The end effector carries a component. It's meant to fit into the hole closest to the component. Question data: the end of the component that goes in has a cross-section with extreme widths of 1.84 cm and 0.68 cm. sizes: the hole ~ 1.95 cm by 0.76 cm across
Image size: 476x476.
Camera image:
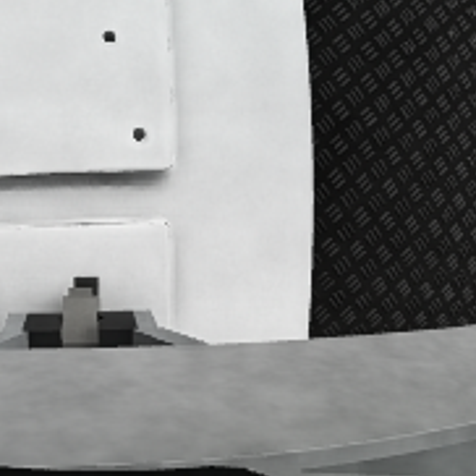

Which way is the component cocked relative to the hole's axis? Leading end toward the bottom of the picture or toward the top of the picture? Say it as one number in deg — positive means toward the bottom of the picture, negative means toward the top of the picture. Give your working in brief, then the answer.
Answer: Leading end at (80, 316)
10 mm back along its center line: (80, 331)
If it were straight, that would be at (80, 325)
The difference has a component of 6.2 px toward the bottom of the picture
At about 3.43 px/mm, that's 6.2 / 3.43 = 1.8 mm
Its tail end leans asin(1.8 / 10) = 10° that way, so its leading end points toward the top of the picture
=> -10

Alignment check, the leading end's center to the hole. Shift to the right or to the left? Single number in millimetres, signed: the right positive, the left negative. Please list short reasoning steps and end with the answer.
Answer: Leading end at (80, 316), hole at (87, 308)
Gap along the axis ≈ 1.9 mm
Pushed straight in, it lands at (80, 314)
Its miss has a component of 7.2 px to the left
Scale that way ≈ 3.34 px/mm
Offset = 7.2 / 3.34 = 2.2 mm
=> +2.2

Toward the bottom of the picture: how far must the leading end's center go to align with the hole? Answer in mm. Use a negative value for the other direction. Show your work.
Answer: Leading end at (80, 316), hole at (87, 308)
Gap along the axis ≈ 1.9 mm
Pushed straight in, it lands at (80, 314)
Its miss has a component of 5.8 px toward the bottom of the picture
Scale that way ≈ 3.23 px/mm
Offset = 5.8 / 3.23 = 1.8 mm
=> -1.8
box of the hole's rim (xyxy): [73, 276, 100, 340]
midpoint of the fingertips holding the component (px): (80, 336)
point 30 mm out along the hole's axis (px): (90, 338)
